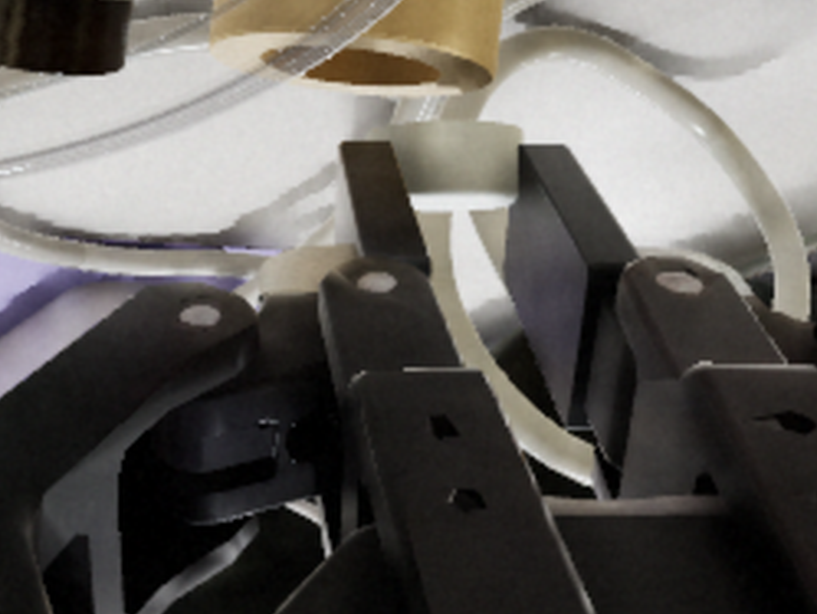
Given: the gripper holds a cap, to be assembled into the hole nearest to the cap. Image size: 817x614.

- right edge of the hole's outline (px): (441, 76)
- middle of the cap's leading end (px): (444, 132)
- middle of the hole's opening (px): (350, 67)
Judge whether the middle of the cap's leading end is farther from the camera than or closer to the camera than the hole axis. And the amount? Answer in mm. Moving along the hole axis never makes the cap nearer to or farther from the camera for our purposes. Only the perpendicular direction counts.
Hard to tell from this view: probably between 9.0 mm closer and 1.0 mm farther. I'd look again from closer, or from another side.
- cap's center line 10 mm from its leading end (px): (445, 203)
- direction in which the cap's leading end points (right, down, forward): [0.00, -0.99, 0.12]
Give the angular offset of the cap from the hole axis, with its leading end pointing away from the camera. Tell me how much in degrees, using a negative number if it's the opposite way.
0
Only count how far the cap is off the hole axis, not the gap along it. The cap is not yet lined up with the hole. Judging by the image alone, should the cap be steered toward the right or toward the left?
Toward the left
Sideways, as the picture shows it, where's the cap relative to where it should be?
Too far right
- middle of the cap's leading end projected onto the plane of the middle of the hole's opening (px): (450, 76)
